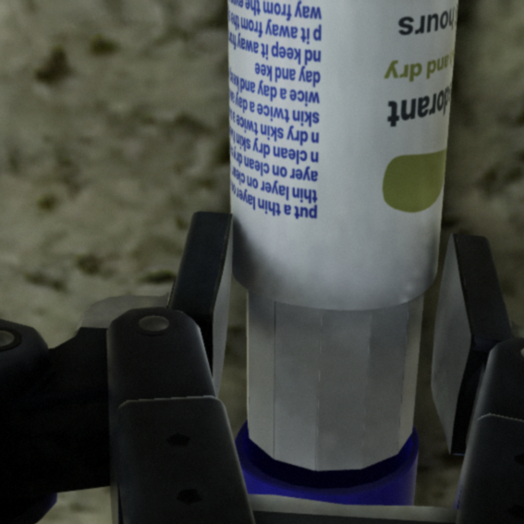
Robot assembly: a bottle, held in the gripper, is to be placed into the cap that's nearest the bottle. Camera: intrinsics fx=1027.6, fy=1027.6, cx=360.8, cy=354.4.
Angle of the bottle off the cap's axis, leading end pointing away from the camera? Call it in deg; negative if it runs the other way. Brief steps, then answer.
If it were straight, the bottle would be seen about 58° from end-on
It's seen about 57° from end-on
Its tail end leans 58 - 57 = 1° nearer to the camera, so its leading end points further from the camera
So: 1

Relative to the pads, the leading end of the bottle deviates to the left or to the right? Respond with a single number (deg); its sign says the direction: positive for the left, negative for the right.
-4

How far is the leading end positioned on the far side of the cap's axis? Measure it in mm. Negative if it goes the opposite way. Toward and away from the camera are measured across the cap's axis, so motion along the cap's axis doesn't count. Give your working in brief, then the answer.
Leading end at [329, 423], cap at [327, 439]
Gap along the axis ≈ 5.2 mm
Pushed straight in, it lands at [328, 445]
Its miss has a component of 5.7 px nearer to the camera
Scale that way ≈ 2.74 px/mm
Offset = 5.7 / 2.74 = 2.1 mm
So: -2.1
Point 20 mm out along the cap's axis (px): [329, 351]
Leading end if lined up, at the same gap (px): [327, 417]
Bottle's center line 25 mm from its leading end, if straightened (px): [331, 308]
